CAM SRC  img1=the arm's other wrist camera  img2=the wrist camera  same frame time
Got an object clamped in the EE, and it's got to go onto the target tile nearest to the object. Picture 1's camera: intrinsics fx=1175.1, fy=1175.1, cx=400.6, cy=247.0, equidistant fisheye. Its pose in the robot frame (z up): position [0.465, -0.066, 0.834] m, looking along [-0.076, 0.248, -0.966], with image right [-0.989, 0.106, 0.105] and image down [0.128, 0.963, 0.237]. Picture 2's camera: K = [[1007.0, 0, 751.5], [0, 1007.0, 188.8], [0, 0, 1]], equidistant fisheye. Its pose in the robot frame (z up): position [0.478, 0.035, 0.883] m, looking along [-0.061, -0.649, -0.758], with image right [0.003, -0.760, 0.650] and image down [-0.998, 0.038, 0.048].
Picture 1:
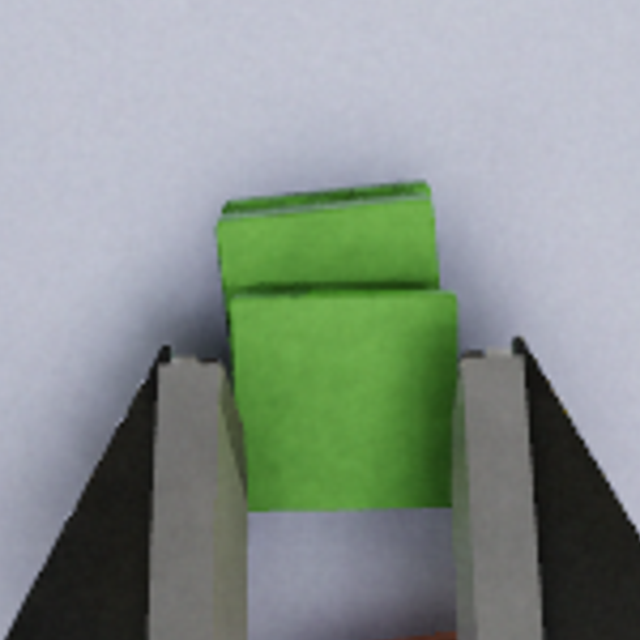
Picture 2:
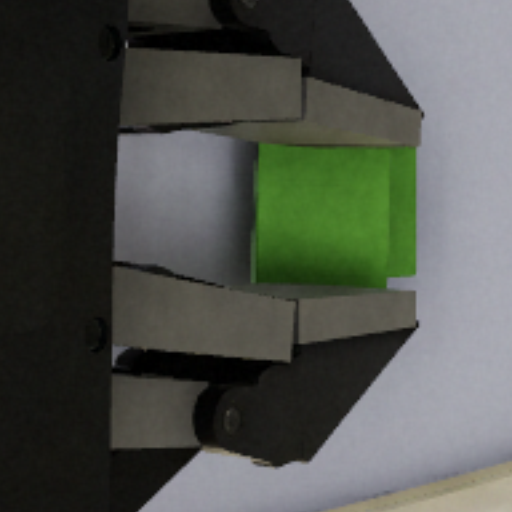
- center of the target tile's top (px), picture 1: [334, 315]
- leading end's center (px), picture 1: [347, 399]
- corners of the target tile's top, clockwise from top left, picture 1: [212, 221], [434, 197], [450, 404], [239, 428]
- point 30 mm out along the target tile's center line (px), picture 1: [350, 408]
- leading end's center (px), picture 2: [319, 216]
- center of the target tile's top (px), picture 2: [354, 211]
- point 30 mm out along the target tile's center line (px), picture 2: [411, 223]
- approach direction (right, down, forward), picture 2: [-0.65, -0.05, 0.76]
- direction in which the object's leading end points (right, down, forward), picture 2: [-0.72, 0.03, 0.70]
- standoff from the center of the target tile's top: 5.5 mm
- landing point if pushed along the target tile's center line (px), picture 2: [310, 214]
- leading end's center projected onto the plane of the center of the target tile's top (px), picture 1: [344, 382]
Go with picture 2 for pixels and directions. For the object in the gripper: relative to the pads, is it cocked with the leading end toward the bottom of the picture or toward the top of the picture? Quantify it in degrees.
Hard to tell from this view: somewhere between 17 deg up and 20 deg down. A closer look or another angle would help.
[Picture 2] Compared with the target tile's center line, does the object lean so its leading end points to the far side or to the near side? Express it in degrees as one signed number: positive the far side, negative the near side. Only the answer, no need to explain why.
-4
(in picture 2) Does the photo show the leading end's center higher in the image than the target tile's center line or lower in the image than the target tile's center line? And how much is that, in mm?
lower, 2.4 mm
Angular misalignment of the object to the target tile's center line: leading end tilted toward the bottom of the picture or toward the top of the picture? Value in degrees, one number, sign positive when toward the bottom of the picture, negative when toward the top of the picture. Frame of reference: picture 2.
+5
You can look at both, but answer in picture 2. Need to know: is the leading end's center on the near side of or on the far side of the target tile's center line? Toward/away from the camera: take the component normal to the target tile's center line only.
near side
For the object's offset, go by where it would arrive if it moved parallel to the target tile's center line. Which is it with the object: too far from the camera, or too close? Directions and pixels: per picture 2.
Too close to the camera, 8.2 mm.
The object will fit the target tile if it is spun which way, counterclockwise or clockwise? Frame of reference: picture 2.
counterclockwise
